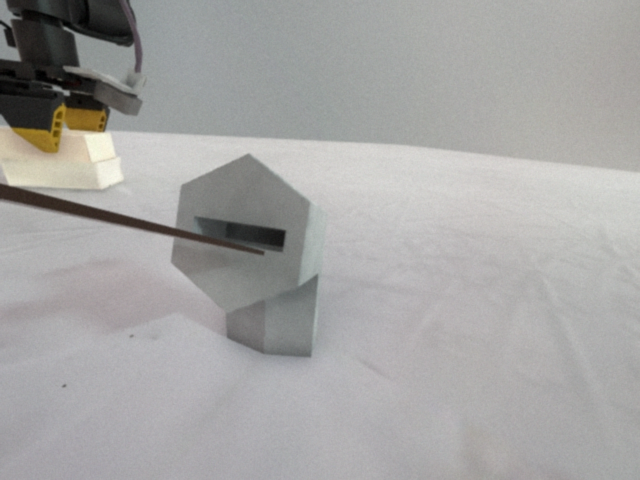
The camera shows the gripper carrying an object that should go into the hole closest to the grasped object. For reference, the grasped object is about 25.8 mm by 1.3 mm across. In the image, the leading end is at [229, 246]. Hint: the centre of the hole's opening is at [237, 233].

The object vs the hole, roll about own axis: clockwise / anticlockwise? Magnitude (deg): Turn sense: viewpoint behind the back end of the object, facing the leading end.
clockwise, 1°
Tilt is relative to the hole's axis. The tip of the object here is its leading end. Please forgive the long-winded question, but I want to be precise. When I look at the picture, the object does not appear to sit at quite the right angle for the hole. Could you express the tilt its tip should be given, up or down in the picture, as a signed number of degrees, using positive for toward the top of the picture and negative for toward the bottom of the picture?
+8°
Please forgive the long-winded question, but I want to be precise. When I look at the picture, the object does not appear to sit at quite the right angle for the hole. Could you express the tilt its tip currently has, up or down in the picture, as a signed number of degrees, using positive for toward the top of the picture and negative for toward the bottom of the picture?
-8°
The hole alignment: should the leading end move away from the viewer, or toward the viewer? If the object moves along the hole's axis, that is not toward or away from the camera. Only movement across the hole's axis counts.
toward
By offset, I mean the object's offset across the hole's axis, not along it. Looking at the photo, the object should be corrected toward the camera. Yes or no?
Yes
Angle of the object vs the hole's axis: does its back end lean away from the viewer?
yes
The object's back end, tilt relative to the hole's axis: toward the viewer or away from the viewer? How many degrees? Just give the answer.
away, 2°
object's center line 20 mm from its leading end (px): [185, 236]
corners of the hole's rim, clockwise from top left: [194, 216], [285, 230], [282, 252], [191, 237]
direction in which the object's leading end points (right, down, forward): [0.20, 0.14, 0.97]
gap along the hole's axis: 3.1 mm
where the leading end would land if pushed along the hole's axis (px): [233, 246]
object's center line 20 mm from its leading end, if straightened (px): [187, 248]
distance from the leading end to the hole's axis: 4.2 mm
